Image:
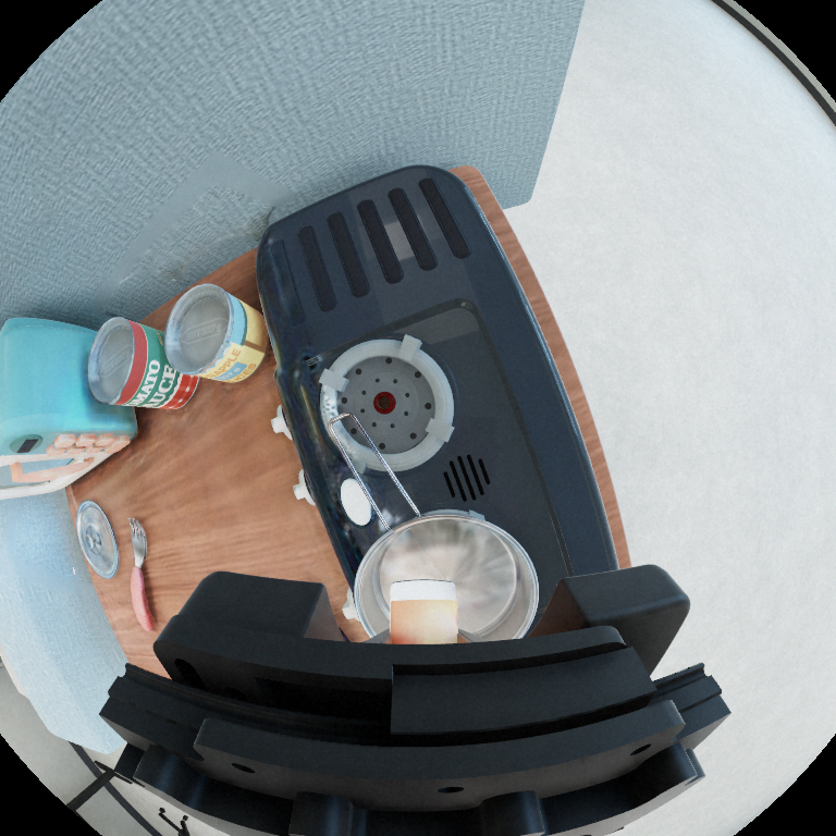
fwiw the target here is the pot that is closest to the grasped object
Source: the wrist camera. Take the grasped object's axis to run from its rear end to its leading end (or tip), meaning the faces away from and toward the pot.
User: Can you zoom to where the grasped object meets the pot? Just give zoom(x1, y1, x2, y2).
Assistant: zoom(220, 440, 570, 790)
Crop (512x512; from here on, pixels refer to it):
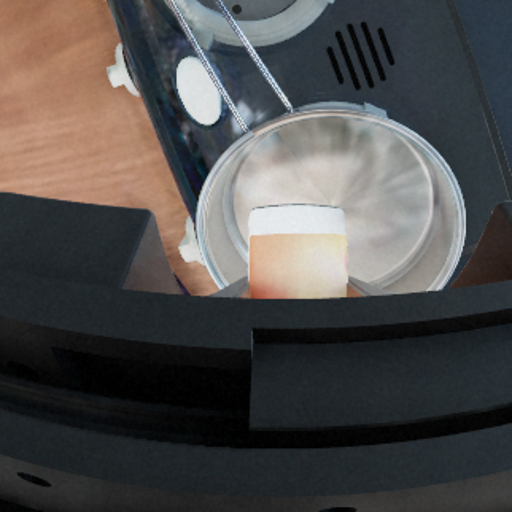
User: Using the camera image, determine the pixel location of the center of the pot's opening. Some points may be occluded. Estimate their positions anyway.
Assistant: (330, 238)
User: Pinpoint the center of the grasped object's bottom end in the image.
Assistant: (295, 273)
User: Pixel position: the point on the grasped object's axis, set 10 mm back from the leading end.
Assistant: (296, 294)
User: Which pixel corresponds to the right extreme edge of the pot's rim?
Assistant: (457, 246)
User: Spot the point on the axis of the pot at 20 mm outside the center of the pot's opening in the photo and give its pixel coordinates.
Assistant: (329, 266)
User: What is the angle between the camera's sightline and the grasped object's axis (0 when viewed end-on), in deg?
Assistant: 42°
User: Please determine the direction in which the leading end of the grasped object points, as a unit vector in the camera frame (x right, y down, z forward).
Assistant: [-0.02, -0.16, 0.99]
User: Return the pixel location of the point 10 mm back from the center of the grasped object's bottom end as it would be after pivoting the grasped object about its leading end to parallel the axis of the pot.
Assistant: (292, 289)
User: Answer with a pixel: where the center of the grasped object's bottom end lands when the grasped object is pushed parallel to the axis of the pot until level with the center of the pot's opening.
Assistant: (301, 239)
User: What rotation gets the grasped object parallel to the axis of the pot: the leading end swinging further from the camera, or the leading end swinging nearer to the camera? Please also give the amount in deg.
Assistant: further, 10°
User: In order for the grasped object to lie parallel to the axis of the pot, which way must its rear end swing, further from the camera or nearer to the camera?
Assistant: nearer
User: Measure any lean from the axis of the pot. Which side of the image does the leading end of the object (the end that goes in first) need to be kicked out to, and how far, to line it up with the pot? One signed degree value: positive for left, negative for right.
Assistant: -8°
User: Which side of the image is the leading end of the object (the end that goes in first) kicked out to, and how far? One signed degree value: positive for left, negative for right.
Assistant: 8°
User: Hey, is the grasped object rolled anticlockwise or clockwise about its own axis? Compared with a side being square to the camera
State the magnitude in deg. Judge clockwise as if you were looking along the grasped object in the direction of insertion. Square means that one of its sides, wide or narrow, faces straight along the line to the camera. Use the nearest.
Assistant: clockwise, 2°
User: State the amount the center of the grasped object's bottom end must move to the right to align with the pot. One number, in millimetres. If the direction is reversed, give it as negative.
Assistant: +10.4
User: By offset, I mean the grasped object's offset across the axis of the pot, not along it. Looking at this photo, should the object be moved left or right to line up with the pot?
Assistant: It should be moved right.
